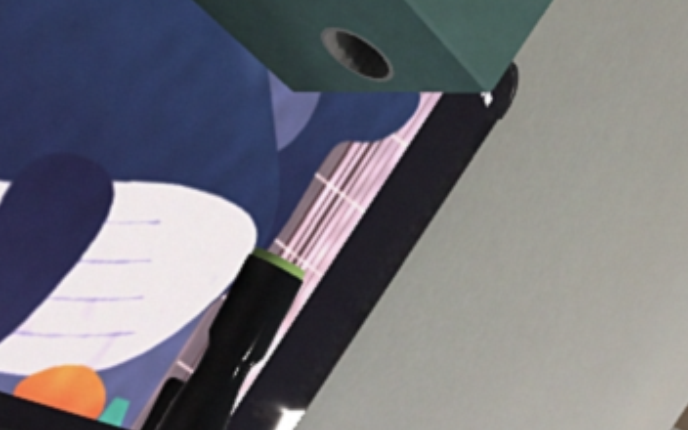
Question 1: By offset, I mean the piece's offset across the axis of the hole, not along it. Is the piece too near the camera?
Yes

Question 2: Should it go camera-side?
No.

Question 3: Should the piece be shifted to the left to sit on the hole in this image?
Yes

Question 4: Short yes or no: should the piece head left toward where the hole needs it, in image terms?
Yes

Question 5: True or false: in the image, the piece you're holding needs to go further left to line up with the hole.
True

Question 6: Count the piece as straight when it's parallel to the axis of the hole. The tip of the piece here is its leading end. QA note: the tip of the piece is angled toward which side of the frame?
Left

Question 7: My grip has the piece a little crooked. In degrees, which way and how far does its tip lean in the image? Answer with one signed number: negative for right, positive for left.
6.2°

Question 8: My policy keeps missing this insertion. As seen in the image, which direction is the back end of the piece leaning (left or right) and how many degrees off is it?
Right, 6.2 degrees
